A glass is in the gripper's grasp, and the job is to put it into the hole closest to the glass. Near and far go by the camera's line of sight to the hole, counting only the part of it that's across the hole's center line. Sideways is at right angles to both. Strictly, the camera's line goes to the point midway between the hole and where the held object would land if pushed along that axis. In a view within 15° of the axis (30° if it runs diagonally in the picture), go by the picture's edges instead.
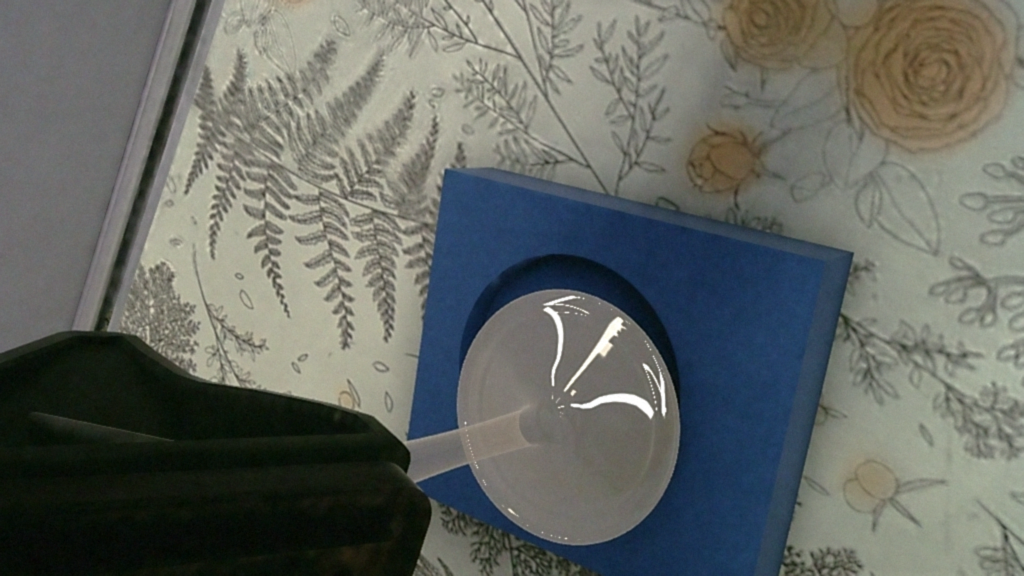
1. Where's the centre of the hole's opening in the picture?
(562, 380)

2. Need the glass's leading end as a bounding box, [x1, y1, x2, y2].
[462, 290, 680, 543]

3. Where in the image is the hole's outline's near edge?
(669, 337)

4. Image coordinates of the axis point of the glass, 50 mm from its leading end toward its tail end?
(455, 448)

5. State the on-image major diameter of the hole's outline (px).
256 px

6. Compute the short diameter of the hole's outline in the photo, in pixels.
215 px

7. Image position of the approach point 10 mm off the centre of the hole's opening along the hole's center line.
(543, 387)

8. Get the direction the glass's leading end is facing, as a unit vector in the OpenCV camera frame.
[0.55, -0.05, 0.83]

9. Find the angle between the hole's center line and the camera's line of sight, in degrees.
32.6°

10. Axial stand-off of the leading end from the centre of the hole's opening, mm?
3.5 mm

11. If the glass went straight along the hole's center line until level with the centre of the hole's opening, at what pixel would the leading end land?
(570, 413)

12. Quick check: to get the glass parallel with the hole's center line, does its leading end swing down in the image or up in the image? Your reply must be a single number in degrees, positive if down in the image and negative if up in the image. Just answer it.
-3.3

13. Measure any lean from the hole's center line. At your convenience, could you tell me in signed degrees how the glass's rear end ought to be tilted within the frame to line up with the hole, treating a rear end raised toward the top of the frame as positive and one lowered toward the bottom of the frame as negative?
-3.3°

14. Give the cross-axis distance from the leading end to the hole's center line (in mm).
9.3 mm
